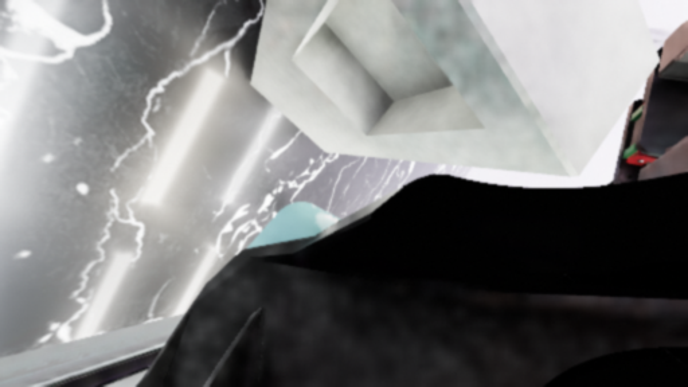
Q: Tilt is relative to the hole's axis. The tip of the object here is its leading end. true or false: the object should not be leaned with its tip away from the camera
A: true
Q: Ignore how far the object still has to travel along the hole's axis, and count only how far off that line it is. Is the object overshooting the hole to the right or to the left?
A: right
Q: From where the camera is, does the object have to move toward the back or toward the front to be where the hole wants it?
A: front
